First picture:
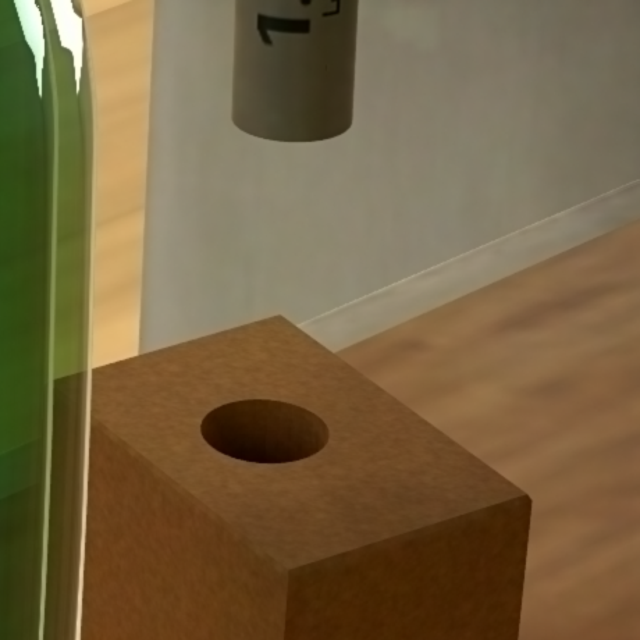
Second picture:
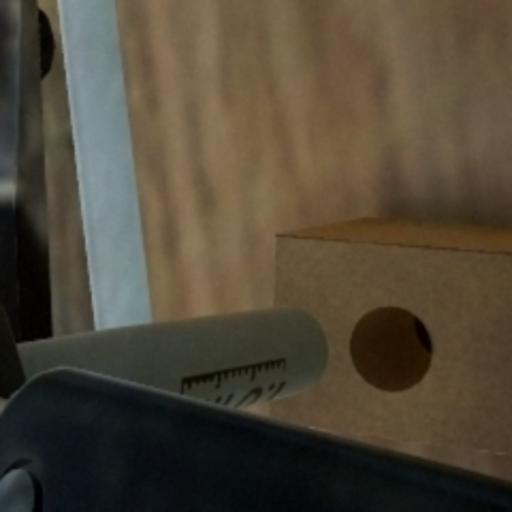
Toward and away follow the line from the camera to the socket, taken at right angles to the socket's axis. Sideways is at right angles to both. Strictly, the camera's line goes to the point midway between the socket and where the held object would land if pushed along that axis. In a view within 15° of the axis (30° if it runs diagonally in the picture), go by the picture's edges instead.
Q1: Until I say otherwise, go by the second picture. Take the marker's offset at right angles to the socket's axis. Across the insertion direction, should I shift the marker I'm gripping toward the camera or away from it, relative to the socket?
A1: I should shift it toward the camera.
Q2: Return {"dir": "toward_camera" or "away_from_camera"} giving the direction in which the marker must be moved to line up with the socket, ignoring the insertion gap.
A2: {"dir": "toward_camera"}
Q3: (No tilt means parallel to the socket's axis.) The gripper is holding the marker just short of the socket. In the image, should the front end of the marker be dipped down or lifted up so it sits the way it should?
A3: up
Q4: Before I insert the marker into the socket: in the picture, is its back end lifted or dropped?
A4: Lifted
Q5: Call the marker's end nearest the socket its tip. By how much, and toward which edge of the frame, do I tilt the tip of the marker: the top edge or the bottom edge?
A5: 4° toward the top edge
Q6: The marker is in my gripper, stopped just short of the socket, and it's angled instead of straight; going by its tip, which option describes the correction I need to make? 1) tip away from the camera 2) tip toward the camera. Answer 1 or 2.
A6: 1
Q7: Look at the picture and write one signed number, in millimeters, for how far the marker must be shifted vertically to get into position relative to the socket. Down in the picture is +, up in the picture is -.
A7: +5 mm
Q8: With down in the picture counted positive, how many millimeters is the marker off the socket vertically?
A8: -5 mm
